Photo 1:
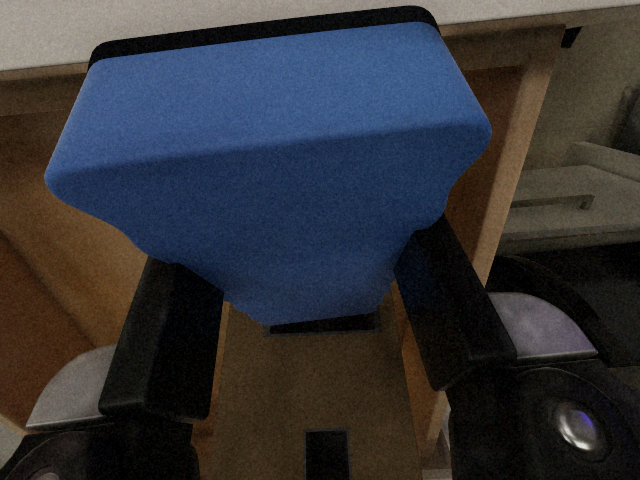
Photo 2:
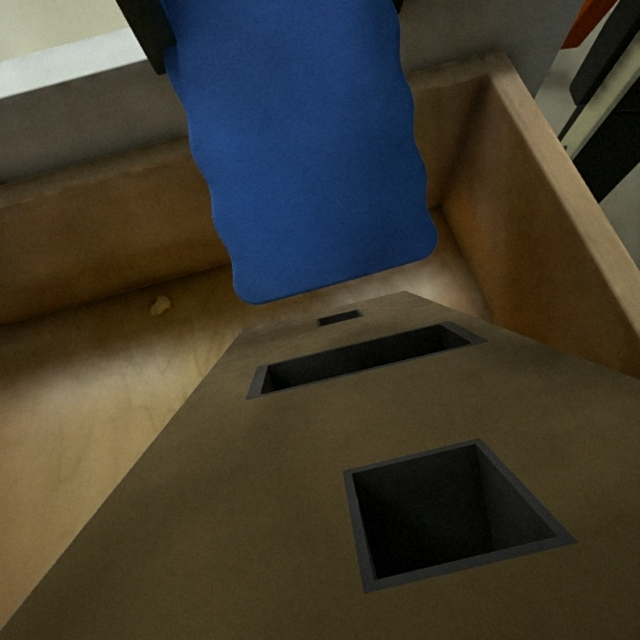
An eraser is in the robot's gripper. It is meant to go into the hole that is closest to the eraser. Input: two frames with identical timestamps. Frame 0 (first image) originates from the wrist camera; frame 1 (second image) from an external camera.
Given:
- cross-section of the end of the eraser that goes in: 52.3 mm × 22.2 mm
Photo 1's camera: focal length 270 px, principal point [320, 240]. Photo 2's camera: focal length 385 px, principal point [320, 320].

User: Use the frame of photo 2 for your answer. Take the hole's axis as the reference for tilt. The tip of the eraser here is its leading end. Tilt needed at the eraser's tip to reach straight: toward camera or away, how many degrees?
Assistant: Toward, 3°
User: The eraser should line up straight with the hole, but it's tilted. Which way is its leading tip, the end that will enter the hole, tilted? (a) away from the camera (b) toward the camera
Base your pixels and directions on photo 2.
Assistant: a
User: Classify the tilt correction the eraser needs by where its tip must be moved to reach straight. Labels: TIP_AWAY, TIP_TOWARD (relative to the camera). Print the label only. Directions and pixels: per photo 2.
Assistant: TIP_TOWARD
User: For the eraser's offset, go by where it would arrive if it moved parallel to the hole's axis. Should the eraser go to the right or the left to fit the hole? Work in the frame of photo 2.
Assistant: It should go to the right.
